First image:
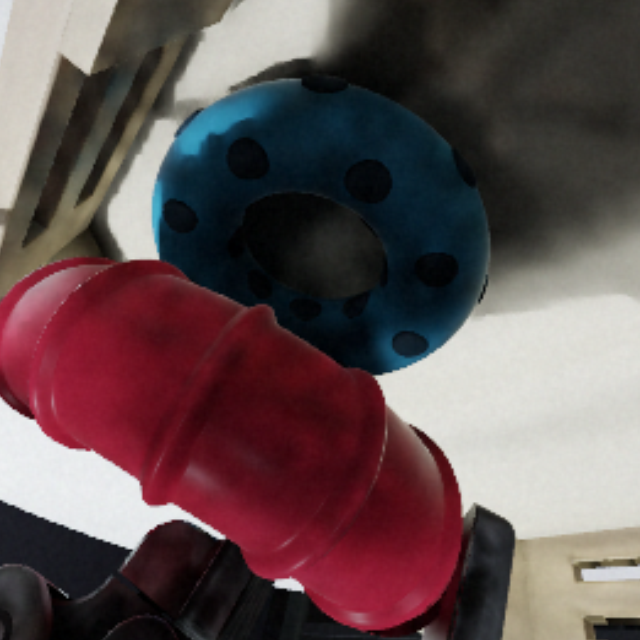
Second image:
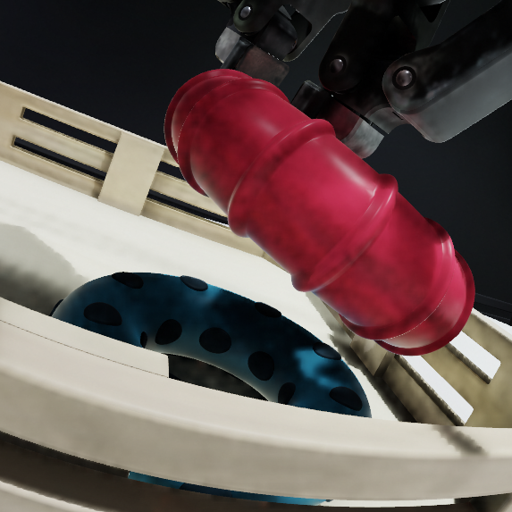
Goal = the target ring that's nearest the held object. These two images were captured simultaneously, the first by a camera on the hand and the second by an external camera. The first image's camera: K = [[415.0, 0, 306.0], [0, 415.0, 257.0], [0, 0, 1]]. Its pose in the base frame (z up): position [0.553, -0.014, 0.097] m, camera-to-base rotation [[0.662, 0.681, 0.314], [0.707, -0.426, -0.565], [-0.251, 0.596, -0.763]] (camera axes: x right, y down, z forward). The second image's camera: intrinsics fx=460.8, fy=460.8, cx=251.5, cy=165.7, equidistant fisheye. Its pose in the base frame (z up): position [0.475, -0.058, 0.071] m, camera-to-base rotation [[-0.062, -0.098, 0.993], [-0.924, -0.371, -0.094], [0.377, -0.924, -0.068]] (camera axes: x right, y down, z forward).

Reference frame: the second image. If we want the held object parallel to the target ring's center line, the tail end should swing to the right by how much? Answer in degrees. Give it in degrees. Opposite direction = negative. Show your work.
Leading end at [283, 252]
20 mm back along its center line: [332, 196]
If it were straight, that would be at [312, 183]
The difference has a component of 23.6 px to the right
At about 3.75 px/mm, that's 23.6 / 3.75 = 6.3 mm
Its tail end leans asin(6.3 / 20) = 18° that way, so its leading end points to the left
So: -18
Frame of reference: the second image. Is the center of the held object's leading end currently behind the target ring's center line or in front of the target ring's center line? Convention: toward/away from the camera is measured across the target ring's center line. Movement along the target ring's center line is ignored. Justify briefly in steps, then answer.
The second image: leading end at [283, 252], target ring at [231, 335]
The first image: leading end at [259, 379], target ring at [297, 286]
Let g be the gap along the axis, d the offset away from the second image's camera, and s the offset to the right in the second image
s ≈ 3.8 mm
In the second image it looks 26.0 mm out along the axis: 0.91 g + 0.41 d - 0.01 s = 26.0
In the first image it looks 0.2 mm across the axis (right is positive): 0.74 d - 0.67 s = 0.2
Solving: g = 26.9 mm, d = 3.7 mm
So: behind
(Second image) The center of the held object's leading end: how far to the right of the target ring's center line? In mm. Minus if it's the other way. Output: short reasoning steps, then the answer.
Leading end at [283, 252], target ring at [231, 335]
Gap along the axis ≈ 26.9 mm
Pushed straight on, it lands at [246, 336]
Its miss has a component of 13.6 px to the right
Scale that way ≈ 3.58 px/mm
Offset = 13.6 / 3.58 = 3.8 mm
So: 3.8
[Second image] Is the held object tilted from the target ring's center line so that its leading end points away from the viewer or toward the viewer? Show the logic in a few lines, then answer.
If it were straight, the held object would be seen about 78° from end-on
It's seen about 84° from end-on
Its tail end leans 84 - 78 = 6° away from the viewer, so its leading end points toward the viewer
So: toward
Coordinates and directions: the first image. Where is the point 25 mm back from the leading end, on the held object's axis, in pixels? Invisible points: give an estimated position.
[193, 491]
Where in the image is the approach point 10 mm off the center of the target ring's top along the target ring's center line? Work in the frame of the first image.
[286, 312]
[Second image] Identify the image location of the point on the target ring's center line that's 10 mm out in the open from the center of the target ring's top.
[244, 304]
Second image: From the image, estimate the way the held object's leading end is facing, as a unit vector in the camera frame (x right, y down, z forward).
[-0.66, 0.75, 0.02]
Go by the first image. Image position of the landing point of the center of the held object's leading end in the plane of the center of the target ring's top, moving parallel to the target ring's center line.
[292, 299]
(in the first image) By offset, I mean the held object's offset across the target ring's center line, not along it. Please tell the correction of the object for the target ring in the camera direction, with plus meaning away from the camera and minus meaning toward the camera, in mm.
-5.3 mm
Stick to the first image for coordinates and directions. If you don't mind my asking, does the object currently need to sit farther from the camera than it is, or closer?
closer
